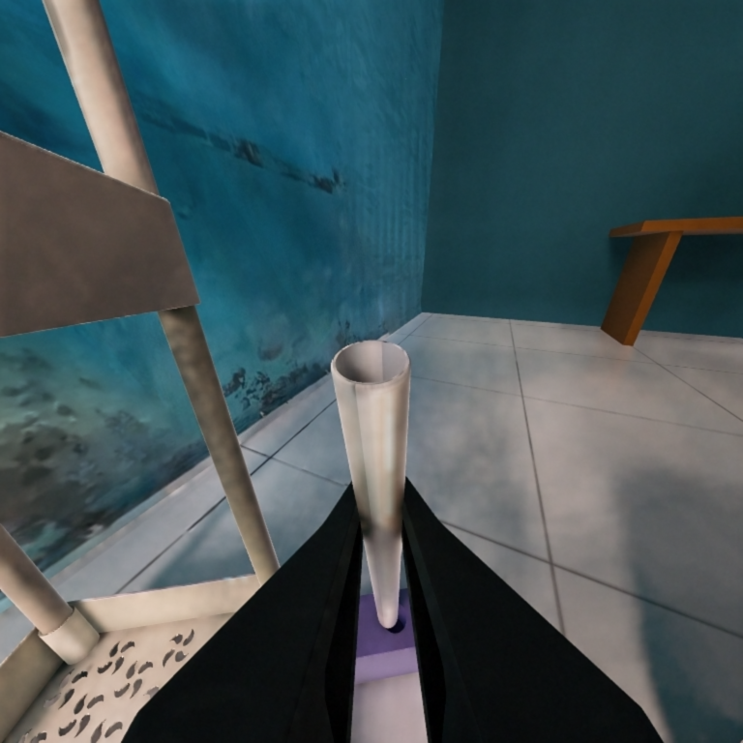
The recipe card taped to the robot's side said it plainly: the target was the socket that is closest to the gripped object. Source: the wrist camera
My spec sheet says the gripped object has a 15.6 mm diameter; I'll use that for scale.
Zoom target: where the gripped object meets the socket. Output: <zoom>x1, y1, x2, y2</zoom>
<zoom>340, 550, 440, 650</zoom>
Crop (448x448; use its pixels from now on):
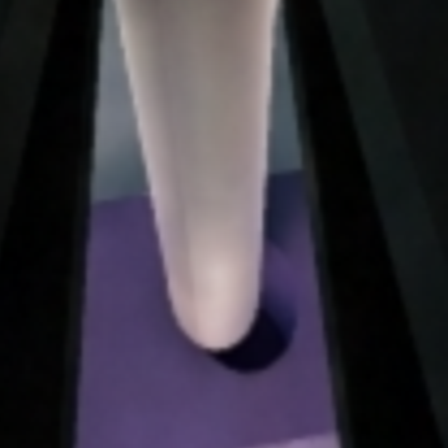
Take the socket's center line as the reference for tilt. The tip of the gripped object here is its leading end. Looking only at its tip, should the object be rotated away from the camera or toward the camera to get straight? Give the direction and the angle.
Toward the camera, 14°
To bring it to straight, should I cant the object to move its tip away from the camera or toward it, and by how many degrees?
Tip toward the camera, 14°
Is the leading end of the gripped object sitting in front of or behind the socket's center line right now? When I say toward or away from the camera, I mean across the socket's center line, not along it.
in front
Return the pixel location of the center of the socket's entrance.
(242, 297)
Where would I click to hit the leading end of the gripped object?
(214, 286)
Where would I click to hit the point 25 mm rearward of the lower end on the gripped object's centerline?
(212, 255)
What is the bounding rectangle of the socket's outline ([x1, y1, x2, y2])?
[187, 228, 298, 373]
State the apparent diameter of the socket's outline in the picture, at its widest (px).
145
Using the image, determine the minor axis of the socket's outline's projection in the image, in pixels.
110
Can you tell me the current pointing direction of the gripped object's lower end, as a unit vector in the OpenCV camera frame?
[0.05, 0.79, 0.61]
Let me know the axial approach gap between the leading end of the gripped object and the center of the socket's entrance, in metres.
0.0054
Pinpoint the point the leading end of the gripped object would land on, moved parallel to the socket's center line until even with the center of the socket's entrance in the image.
(213, 302)
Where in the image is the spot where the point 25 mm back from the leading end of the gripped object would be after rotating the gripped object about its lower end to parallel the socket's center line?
(217, 208)
